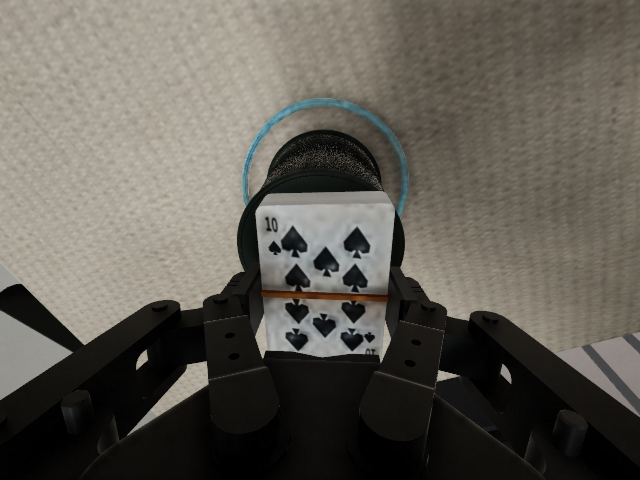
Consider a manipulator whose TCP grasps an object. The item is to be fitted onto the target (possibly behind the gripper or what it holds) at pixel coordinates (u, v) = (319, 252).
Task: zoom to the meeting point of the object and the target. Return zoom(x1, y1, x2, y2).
zoom(160, 30, 470, 340)
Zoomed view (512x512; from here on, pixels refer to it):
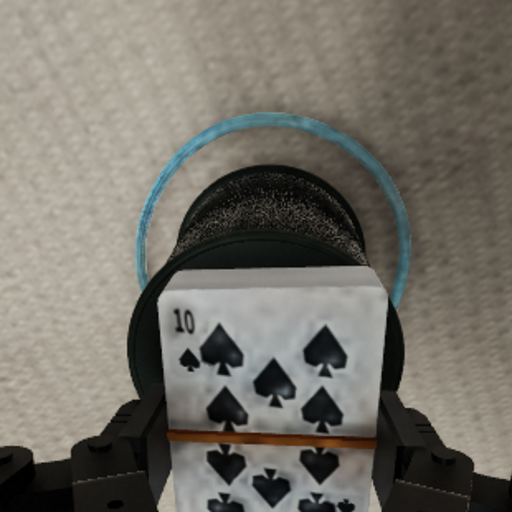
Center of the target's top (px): (264, 366)
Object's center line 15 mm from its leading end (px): (272, 432)
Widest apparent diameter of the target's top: 279 px
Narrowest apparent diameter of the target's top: 241 px
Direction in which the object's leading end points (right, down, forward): [0.04, -0.40, 0.91]
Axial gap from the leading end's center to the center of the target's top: 9.0 mm
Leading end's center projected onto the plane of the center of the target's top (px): (274, 388)
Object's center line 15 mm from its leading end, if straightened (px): (272, 436)
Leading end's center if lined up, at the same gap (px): (262, 382)
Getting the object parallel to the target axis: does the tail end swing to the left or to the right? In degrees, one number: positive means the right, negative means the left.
-0.2
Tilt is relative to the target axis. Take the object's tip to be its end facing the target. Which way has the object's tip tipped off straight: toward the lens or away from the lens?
Away from the lens, by 4.9°.
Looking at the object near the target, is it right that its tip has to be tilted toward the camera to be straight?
Yes
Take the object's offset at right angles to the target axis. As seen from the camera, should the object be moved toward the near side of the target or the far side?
near
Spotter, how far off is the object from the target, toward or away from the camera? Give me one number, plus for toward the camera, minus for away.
-7.5 mm
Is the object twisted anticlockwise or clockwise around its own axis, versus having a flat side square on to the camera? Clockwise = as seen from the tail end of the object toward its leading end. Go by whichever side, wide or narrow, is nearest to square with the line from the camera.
Anticlockwise
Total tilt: 4.9°
